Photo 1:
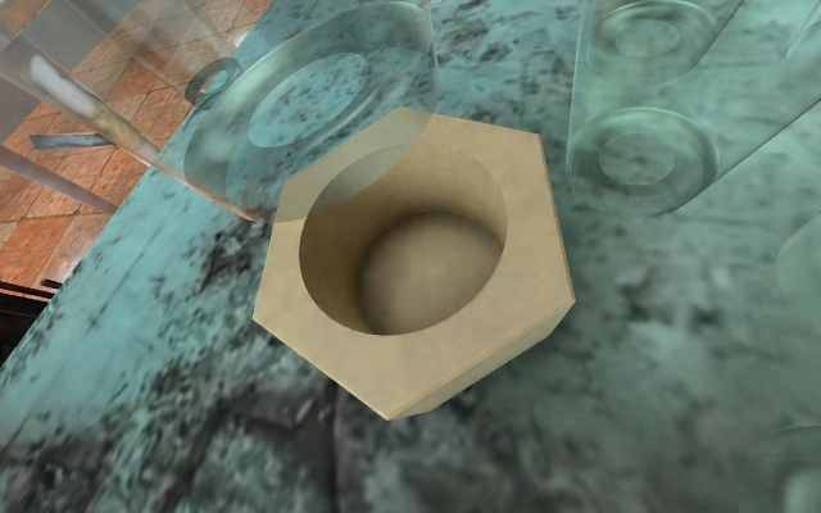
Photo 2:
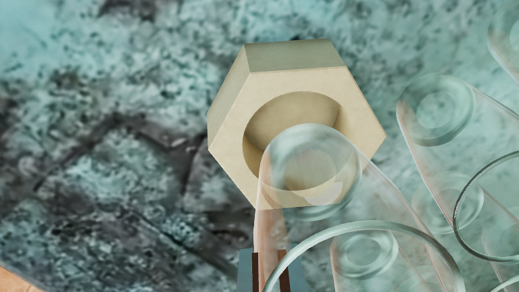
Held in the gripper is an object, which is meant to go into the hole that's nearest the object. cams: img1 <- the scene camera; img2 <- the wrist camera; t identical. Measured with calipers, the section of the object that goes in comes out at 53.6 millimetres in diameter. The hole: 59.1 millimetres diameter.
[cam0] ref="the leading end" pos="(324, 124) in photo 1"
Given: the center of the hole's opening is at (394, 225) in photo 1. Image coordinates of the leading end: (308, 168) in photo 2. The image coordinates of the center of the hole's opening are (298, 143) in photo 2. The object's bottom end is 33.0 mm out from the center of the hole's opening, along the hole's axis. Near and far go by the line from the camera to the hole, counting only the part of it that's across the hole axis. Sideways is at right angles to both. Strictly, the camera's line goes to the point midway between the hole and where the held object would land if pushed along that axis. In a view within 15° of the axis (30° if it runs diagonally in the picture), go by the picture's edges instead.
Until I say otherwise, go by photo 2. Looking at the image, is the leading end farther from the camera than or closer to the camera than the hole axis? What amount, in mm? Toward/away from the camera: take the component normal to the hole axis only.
4.8 mm closer

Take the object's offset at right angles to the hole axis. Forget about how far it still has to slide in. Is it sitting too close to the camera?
Yes

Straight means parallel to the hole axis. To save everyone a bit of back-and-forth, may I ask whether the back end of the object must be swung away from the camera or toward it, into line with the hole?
Away

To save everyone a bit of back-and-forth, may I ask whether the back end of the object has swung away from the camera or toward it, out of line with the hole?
Toward
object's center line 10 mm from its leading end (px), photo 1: (288, 72)
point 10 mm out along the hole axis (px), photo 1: (381, 206)
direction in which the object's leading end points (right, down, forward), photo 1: [0.35, 0.49, 0.80]
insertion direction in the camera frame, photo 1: [0.27, 0.40, 0.88]
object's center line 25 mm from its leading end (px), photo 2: (317, 192)
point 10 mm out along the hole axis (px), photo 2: (301, 152)
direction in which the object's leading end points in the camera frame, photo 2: [-0.07, -0.36, 0.93]
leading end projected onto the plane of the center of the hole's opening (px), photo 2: (297, 135)
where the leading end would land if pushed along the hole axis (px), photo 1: (384, 215)
